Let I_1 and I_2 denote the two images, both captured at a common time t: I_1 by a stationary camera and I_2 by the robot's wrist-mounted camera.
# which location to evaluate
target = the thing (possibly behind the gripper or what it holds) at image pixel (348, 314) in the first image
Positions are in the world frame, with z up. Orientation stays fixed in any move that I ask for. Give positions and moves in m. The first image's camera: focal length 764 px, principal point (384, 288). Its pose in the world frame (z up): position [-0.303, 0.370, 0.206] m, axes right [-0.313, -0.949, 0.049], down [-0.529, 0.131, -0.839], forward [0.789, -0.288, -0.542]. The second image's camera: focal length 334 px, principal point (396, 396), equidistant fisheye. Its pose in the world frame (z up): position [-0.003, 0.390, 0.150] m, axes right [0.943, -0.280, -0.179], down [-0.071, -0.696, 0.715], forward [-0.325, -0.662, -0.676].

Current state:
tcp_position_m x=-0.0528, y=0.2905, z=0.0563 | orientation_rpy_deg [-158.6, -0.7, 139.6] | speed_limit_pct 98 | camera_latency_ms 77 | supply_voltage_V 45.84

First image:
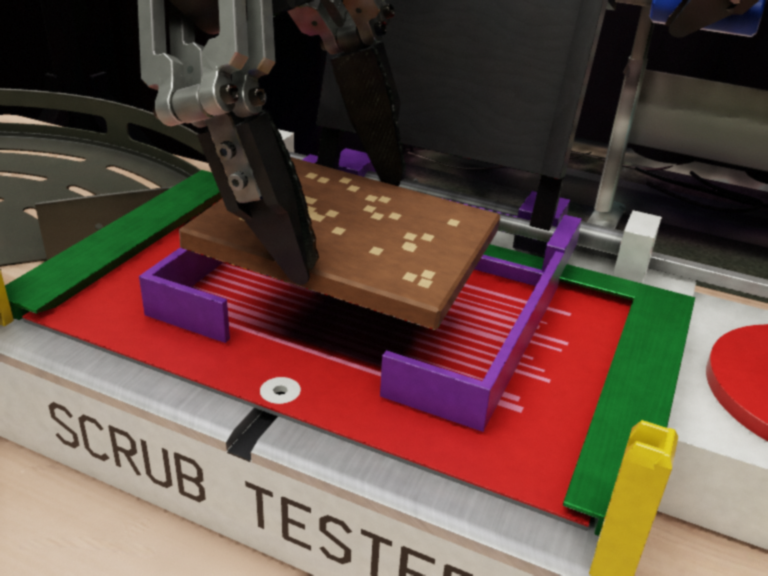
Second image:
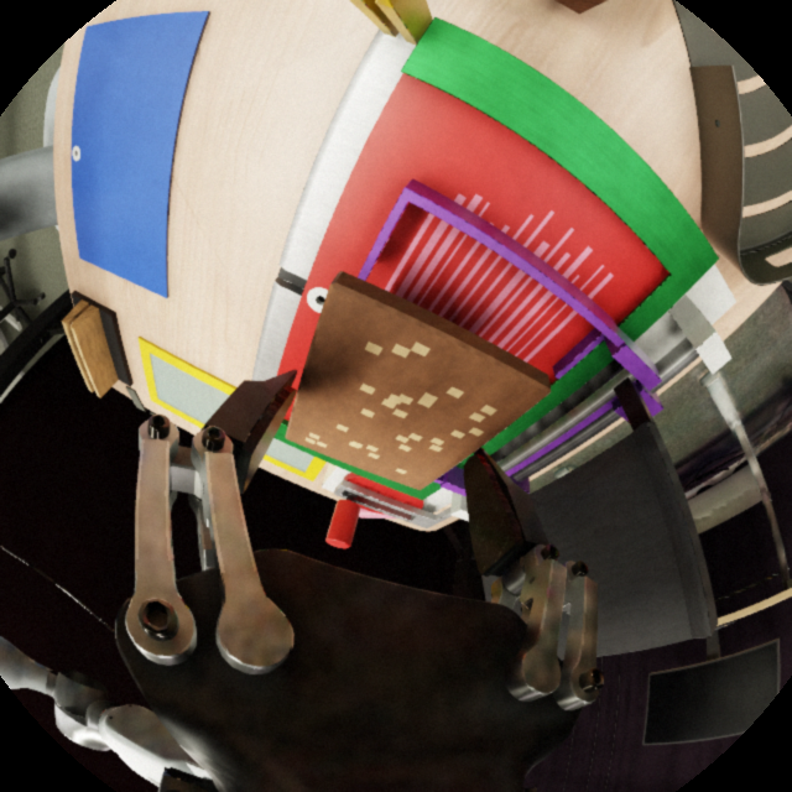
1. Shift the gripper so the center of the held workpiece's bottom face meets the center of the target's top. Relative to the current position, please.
x=0.0055, y=-0.0028, z=-0.0399
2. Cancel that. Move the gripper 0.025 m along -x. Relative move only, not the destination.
x=-0.0250, y=0.0000, z=0.0000
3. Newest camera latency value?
77 ms
